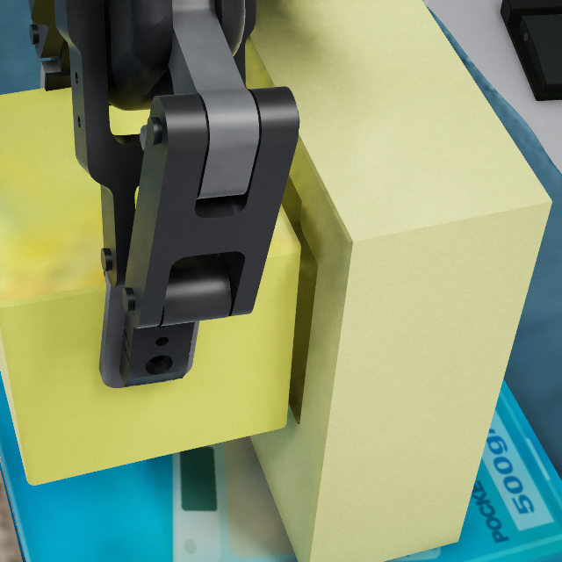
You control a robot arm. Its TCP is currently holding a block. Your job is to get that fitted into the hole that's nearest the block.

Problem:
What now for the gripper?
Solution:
It's lined up and straight, so guide it straight in.

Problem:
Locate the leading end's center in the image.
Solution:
(254, 243)

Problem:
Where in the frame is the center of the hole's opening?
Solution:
(263, 239)

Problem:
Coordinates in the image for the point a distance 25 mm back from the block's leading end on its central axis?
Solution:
(162, 262)

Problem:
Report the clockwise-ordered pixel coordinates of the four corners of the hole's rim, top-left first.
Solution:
(226, 45), (320, 240), (299, 430), (220, 239)

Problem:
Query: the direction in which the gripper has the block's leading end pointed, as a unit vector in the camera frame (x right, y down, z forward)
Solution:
[0.95, -0.21, 0.23]

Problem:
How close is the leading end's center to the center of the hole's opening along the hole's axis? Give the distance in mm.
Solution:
2.6 mm

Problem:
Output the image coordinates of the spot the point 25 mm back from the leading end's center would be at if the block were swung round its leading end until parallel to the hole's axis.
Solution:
(162, 261)

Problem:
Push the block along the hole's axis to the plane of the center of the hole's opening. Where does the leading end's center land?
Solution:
(263, 241)
